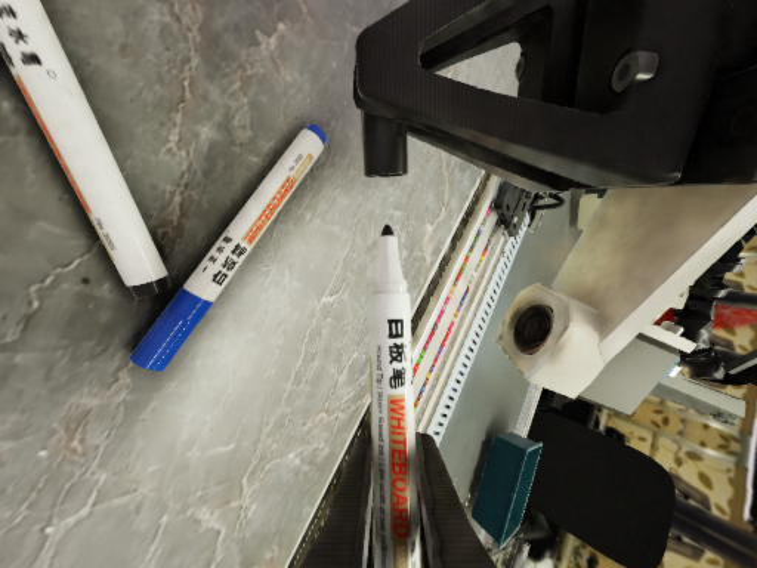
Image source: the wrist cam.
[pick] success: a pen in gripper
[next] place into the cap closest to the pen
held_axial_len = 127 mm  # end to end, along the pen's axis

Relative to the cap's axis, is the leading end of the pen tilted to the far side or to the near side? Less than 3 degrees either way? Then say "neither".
far side
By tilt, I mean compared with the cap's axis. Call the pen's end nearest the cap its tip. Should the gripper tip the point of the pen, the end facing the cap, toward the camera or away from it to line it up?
Toward the camera
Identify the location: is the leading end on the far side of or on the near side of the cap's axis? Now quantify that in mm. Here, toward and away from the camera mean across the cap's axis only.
Hard to tell from this view: probably between 17 mm to the near side and 12 mm to the far side. A closer look or another angle would help.
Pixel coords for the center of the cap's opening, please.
(385, 175)
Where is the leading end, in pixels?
(387, 224)
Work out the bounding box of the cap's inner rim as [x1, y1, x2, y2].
[367, 173, 404, 177]
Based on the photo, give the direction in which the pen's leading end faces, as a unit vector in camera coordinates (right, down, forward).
[-0.02, -1.00, 0.08]
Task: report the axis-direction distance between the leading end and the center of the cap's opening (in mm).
15 mm
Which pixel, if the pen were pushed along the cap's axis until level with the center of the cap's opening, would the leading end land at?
(385, 175)
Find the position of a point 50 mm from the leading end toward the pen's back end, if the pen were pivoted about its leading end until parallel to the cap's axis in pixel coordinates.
(391, 353)
